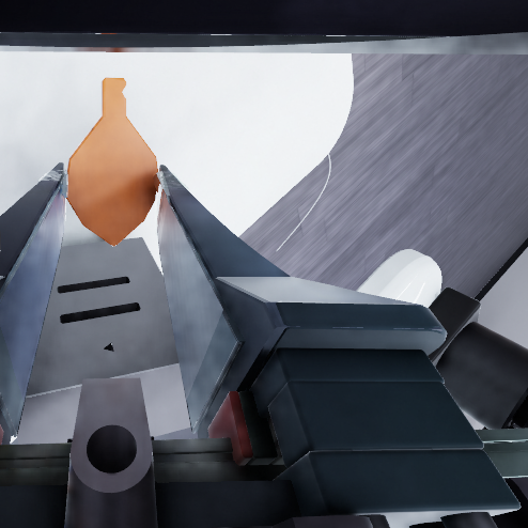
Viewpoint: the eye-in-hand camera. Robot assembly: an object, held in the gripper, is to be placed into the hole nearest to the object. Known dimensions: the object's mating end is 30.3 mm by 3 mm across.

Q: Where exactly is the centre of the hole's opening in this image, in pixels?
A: [101, 312]
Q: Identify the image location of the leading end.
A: [113, 245]
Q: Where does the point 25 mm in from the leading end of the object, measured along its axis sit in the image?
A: [113, 176]
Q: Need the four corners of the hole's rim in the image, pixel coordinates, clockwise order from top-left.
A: [59, 315], [138, 302], [141, 310], [60, 324]
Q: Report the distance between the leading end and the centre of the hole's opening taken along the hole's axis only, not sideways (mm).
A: 32.7
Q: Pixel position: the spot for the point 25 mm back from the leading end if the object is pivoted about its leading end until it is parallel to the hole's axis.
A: [114, 181]
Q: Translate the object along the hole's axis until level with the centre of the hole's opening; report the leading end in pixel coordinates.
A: [113, 315]
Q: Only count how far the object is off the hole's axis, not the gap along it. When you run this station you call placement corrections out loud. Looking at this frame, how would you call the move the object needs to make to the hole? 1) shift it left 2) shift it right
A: 1
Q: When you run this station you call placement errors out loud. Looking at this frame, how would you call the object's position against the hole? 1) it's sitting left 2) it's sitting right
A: 2
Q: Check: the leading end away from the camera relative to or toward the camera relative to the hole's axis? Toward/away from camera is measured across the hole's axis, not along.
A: toward
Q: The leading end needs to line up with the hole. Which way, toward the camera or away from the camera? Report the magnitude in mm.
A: 1.7 mm away
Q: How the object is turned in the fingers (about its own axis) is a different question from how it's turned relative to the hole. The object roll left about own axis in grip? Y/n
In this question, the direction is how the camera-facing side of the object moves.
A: no
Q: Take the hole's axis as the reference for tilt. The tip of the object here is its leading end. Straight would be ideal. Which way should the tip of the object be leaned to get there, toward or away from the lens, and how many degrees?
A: Away from the lens, 12°
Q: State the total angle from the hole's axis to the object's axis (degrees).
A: 12
